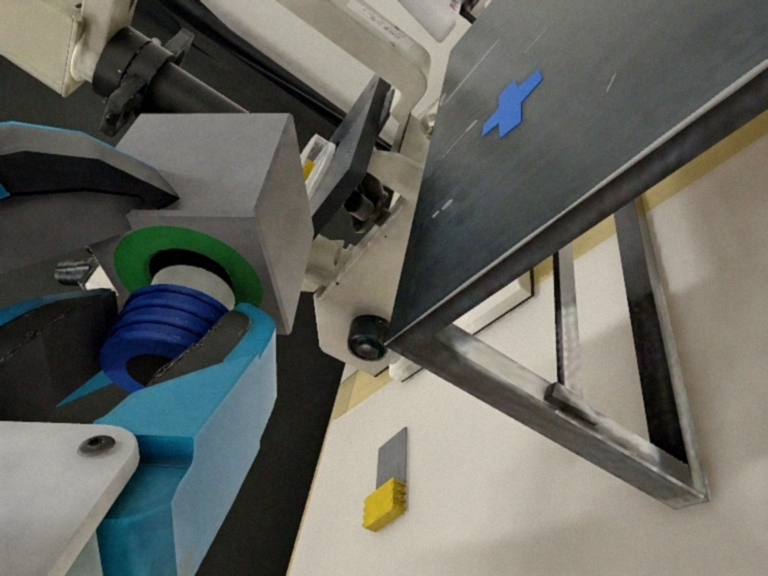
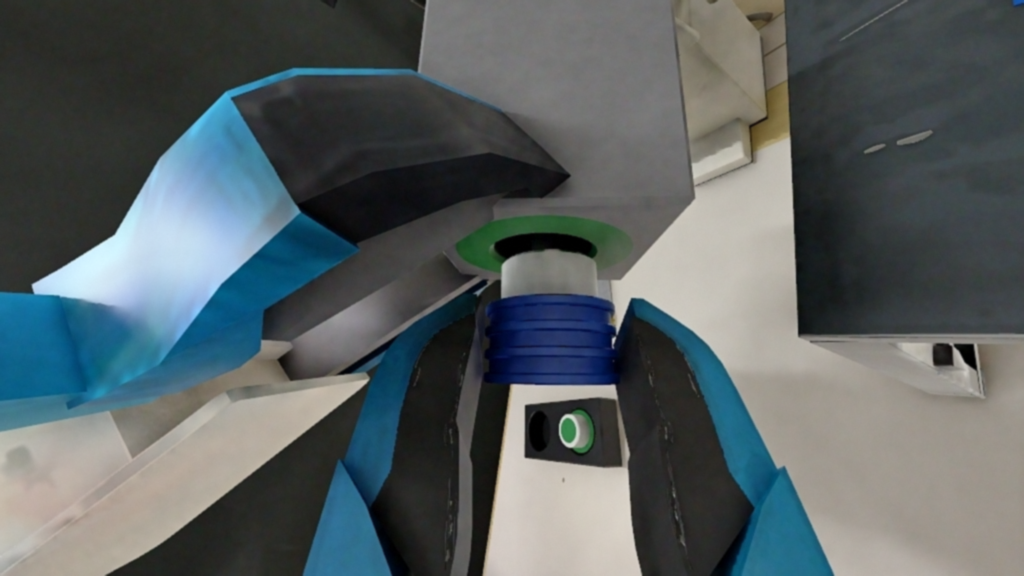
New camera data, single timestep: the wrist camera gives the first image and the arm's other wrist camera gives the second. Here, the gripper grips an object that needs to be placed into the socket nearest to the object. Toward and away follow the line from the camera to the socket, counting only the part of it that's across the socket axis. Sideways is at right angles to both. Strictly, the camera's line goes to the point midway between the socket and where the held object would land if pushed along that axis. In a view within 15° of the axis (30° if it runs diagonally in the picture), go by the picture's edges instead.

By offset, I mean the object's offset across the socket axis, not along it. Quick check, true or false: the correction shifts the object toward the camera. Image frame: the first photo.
True
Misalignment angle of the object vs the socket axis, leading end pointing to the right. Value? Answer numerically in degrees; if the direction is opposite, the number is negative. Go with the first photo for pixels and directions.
0
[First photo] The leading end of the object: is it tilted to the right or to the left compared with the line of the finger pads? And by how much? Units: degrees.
Left, 1 degree
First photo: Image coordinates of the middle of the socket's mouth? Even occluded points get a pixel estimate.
(189, 280)
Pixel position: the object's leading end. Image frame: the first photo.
(194, 292)
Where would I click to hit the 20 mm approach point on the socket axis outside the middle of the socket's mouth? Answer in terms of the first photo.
(173, 319)
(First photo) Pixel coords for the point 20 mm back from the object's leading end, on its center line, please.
(179, 331)
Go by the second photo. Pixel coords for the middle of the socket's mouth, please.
(541, 253)
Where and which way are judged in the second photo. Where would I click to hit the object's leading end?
(548, 265)
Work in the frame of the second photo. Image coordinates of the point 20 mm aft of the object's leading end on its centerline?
(549, 322)
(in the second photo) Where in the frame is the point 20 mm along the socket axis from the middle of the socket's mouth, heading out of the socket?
(541, 311)
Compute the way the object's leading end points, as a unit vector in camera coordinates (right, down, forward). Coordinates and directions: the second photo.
[0.01, -0.97, 0.25]
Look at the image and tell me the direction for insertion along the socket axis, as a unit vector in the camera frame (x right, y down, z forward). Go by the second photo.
[0.02, -0.97, 0.23]
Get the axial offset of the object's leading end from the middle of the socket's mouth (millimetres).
3 mm
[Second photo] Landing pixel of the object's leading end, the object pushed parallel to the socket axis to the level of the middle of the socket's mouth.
(548, 256)
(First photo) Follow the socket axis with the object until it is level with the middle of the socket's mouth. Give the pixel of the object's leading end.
(197, 286)
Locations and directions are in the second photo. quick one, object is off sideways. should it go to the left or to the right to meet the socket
to the left
